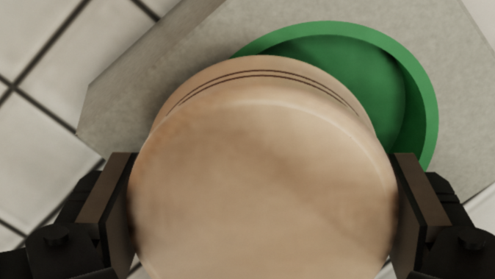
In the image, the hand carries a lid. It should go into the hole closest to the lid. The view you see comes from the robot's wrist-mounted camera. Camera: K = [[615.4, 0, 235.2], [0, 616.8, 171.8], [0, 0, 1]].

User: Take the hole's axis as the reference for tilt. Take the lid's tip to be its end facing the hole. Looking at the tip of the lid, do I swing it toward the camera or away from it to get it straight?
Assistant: Toward
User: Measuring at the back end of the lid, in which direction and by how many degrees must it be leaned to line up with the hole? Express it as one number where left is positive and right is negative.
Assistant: -5°
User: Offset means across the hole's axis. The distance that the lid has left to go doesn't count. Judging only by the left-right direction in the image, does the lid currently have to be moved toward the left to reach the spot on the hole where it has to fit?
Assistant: No
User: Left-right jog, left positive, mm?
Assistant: -16.1 mm
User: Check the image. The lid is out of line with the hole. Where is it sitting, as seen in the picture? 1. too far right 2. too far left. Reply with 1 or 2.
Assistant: 2
